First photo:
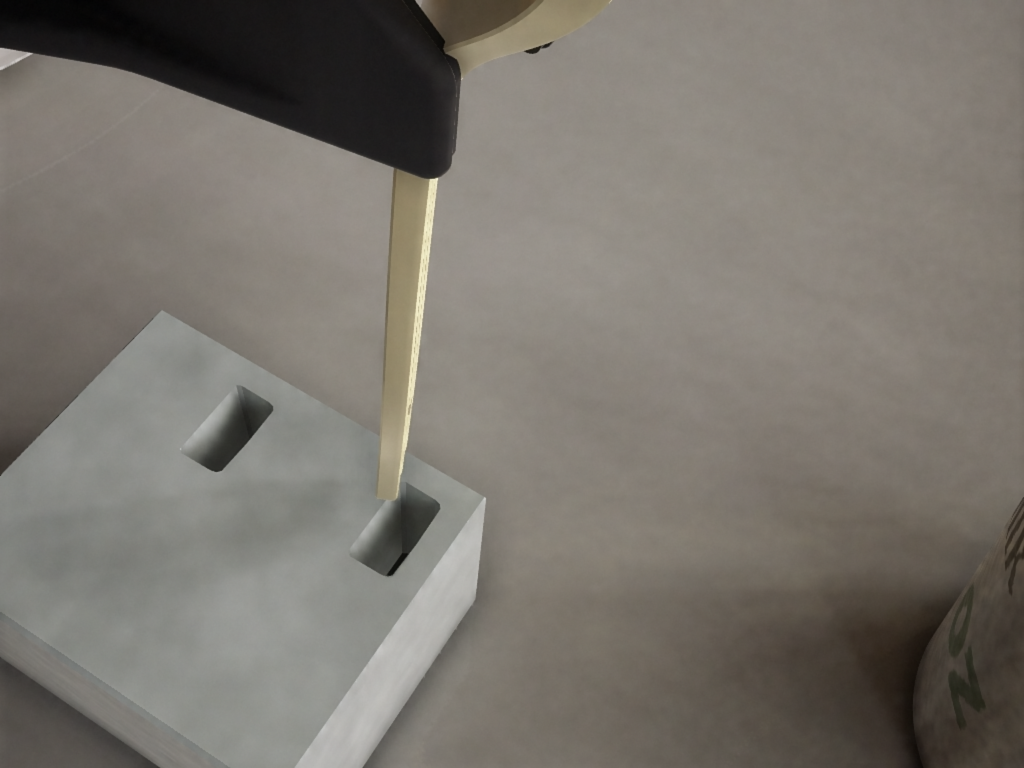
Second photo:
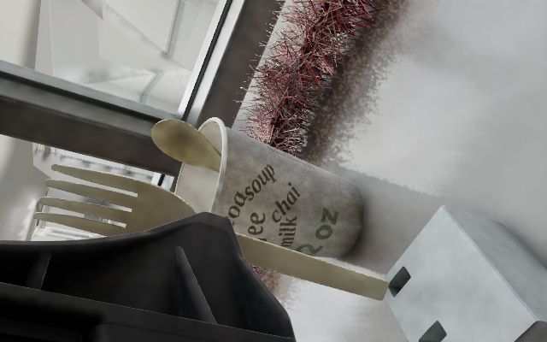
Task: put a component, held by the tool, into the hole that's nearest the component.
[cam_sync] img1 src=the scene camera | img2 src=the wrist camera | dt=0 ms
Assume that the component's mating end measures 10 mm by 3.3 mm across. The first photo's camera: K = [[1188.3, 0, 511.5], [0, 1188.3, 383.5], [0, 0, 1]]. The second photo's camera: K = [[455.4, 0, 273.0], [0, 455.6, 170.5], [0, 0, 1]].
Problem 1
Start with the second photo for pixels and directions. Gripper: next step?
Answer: Tilt the component's rear end 5° toward the bottom of the picture and 3° toward the viewer, pivoting on its leading end. Turn it 25° clockwise, as seen from its rear end. Shift the component 5.4 mm toward the top of the picture. Then push it straight in.

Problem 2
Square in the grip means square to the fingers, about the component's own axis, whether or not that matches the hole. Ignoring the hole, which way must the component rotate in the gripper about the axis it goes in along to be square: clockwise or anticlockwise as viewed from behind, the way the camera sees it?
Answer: clockwise

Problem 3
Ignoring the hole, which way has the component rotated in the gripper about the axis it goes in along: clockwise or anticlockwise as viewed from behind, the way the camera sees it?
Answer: anticlockwise
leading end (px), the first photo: (391, 471)
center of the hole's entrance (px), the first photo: (396, 528)
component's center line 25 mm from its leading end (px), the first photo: (399, 394)
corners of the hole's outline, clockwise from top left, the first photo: (401, 479), (444, 504), (390, 580), (345, 553)
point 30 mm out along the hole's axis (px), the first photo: (392, 428)
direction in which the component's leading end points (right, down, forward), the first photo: [-0.13, 0.46, 0.88]
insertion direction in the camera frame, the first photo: [-0.07, 0.53, 0.85]
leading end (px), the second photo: (384, 290)
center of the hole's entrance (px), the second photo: (398, 281)
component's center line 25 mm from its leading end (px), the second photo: (340, 277)
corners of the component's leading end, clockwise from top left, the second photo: (386, 279), (390, 282), (382, 301), (378, 298)
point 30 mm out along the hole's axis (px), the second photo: (348, 271)
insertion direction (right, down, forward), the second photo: [0.87, 0.25, 0.43]
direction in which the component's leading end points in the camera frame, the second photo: [0.87, 0.33, 0.36]
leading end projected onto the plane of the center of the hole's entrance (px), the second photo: (397, 292)
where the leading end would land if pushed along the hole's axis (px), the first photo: (392, 496)

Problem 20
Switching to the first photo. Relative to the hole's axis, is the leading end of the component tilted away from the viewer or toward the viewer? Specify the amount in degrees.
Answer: away, 5°

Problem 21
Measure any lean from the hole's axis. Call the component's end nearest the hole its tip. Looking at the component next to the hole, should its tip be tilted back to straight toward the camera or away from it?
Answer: Its tip should be tilted back toward the camera.
